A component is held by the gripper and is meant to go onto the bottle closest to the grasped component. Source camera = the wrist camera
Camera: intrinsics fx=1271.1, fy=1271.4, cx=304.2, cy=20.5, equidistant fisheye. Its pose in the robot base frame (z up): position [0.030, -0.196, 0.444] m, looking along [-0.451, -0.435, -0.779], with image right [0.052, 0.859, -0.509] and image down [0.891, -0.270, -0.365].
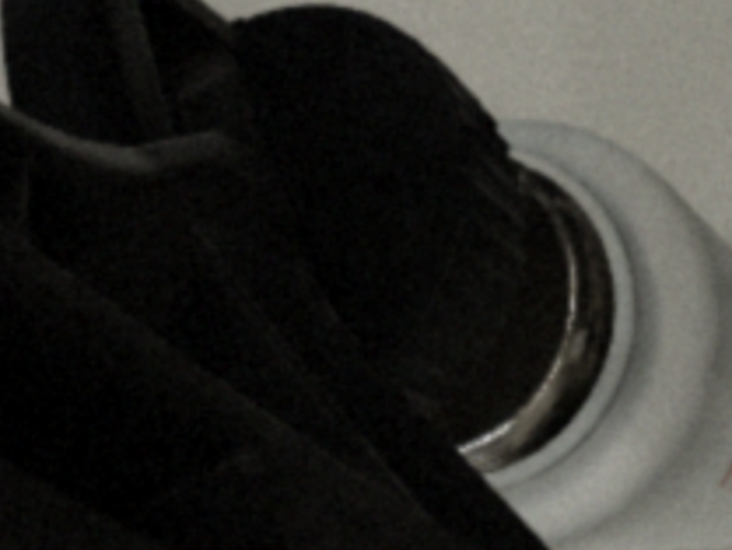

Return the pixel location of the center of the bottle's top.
[423, 299]

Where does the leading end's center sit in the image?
[329, 251]

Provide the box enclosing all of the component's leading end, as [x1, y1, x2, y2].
[160, 58, 527, 461]

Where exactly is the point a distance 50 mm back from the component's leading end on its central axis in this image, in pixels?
[136, 138]

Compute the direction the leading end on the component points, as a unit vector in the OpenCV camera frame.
[0.52, 0.43, 0.74]

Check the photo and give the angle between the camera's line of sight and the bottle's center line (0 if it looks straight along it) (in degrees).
28°

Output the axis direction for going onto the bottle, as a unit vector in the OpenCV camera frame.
[0.51, 0.37, 0.78]

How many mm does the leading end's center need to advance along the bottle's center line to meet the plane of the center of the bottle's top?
28.6 mm

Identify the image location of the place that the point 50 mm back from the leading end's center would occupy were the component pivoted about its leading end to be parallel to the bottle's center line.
[138, 166]

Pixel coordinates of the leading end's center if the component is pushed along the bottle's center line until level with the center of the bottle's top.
[407, 285]

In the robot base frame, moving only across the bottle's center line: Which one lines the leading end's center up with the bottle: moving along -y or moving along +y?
+y

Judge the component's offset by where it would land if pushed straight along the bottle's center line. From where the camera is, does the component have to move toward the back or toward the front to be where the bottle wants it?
front

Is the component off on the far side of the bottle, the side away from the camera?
Yes

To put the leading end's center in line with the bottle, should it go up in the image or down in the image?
Down

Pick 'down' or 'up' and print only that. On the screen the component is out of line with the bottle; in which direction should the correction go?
down

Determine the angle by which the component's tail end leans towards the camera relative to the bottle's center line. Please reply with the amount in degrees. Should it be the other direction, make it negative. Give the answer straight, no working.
-3

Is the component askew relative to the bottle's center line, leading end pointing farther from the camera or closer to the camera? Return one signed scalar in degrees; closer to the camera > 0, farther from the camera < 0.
3

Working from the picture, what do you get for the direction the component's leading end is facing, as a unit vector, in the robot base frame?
[0.08, 0.01, -1.00]

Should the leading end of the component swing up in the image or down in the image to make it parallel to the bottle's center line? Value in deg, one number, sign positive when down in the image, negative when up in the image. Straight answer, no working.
-4

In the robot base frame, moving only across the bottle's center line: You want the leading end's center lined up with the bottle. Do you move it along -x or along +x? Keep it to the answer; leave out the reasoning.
+x

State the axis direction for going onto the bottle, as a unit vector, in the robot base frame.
[0.00, 0.00, -1.00]

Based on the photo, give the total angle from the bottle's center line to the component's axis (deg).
5°
